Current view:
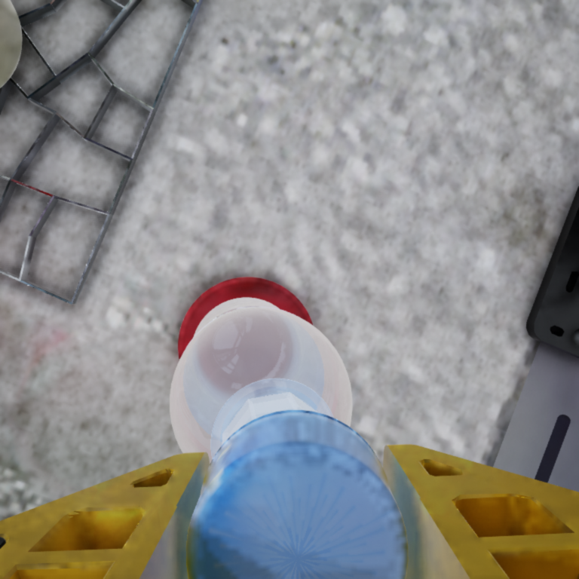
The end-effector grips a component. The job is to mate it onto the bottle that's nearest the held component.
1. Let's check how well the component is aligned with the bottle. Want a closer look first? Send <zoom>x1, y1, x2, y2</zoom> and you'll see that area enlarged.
<zoom>170, 279, 470, 579</zoom>
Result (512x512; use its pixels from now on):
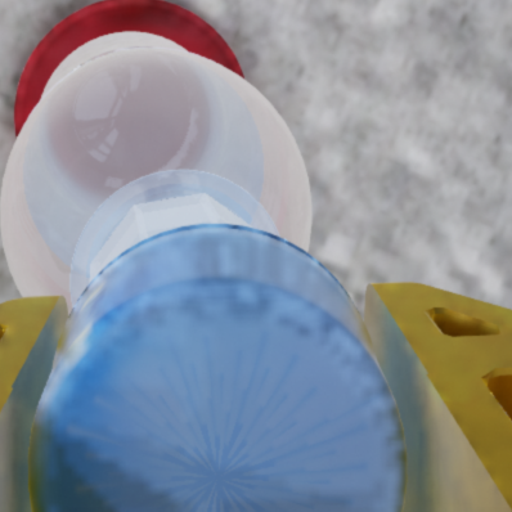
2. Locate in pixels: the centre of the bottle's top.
x=194, y=324
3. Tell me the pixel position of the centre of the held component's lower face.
x=214, y=379
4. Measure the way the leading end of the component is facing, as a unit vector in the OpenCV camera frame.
[0.00, 0.01, 1.00]
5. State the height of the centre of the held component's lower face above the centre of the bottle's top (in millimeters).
21
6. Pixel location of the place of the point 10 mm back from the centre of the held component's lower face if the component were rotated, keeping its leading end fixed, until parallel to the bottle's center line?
x=229, y=426
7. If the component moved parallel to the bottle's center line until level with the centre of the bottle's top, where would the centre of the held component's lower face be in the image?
x=192, y=309
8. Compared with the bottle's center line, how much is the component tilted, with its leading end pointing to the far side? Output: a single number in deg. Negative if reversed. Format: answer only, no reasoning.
3
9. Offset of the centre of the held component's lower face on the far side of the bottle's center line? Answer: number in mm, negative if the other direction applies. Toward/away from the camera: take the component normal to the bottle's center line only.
-2
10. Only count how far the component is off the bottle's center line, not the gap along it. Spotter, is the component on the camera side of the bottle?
Yes
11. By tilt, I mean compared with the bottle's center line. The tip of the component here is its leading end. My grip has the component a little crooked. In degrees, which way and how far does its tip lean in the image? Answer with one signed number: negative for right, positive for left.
-7°
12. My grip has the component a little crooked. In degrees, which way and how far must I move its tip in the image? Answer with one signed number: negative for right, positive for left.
7°
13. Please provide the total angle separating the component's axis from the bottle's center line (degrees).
7
